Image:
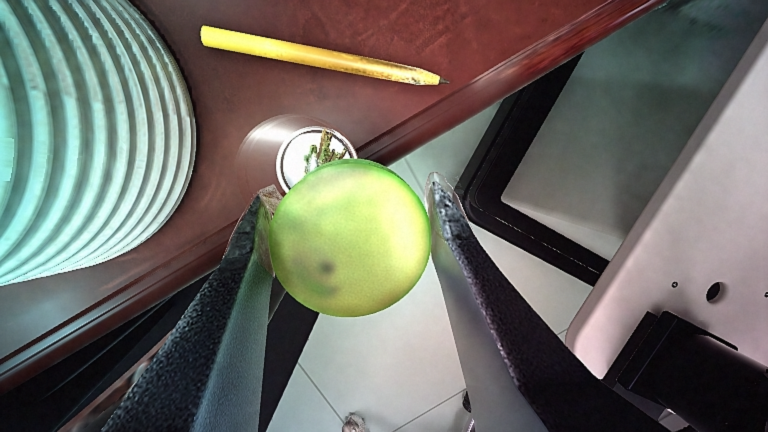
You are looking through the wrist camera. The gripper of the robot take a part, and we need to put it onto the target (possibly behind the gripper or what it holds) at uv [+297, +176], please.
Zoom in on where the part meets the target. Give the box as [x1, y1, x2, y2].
[250, 40, 580, 370]
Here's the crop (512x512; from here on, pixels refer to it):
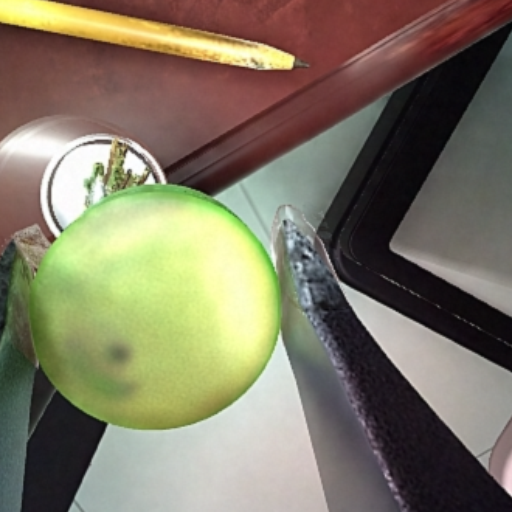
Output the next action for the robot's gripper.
Tilt the part's back end 4° toward the top of the picture, pivoting on its leading end. Move the part 19.8 mm to the left and 17.9 mm toward the top of the picture. Then guide it straight on.
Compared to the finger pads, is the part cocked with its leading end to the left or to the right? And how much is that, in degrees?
left, 1°
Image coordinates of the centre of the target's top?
(73,212)
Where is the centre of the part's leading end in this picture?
(159,293)
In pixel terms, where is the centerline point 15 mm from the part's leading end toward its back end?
(161,315)
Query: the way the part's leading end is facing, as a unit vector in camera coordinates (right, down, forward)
[-0.12, -0.26, 0.96]
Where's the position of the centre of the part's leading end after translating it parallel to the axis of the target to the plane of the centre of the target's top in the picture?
(158,283)
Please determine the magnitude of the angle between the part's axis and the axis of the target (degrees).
4°
